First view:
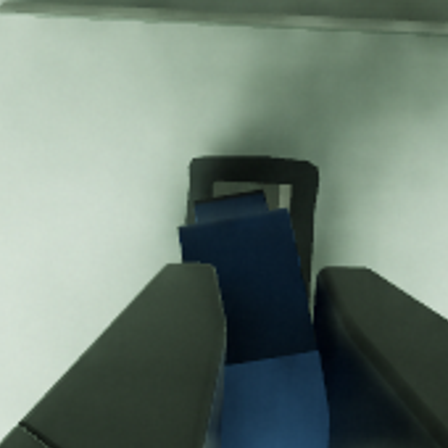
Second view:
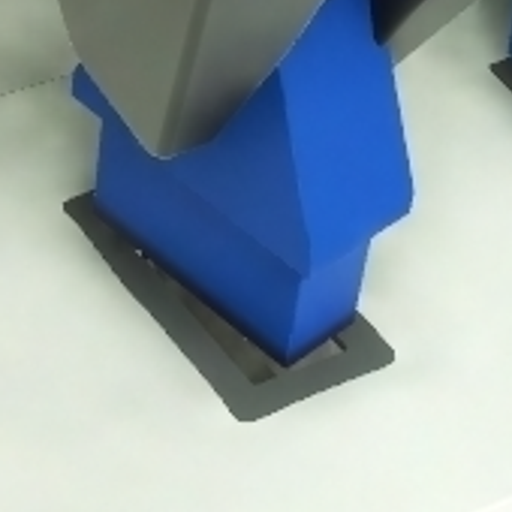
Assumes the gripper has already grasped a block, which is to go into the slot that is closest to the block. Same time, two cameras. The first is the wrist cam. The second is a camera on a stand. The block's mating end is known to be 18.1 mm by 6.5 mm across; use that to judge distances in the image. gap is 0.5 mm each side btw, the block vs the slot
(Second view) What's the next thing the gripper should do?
Tilt the block's tail end 2 degrees left and 4 degrees away from the camera, pivoting on its leading end. Turn it 14 degrees clockwise, as seen from its tail end. Then slide it straight in.

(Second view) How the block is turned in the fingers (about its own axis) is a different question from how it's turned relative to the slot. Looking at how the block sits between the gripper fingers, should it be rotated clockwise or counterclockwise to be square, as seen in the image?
Clockwise
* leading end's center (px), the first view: (244, 286)
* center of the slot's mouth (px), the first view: (246, 282)
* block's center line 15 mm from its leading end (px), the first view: (257, 356)
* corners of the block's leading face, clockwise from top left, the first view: (193, 200), (263, 188), (294, 369), (226, 380)
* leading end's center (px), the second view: (221, 266)
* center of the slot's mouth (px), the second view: (223, 278)
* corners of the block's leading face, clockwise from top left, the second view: (91, 212), (162, 171), (354, 322), (285, 369)
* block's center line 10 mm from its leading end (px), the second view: (238, 155)
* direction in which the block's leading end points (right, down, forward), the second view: [-0.13, 0.73, 0.67]
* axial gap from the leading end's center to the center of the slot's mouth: 1.2 mm
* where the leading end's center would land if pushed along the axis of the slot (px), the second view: (220, 280)
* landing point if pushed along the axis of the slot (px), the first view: (243, 282)
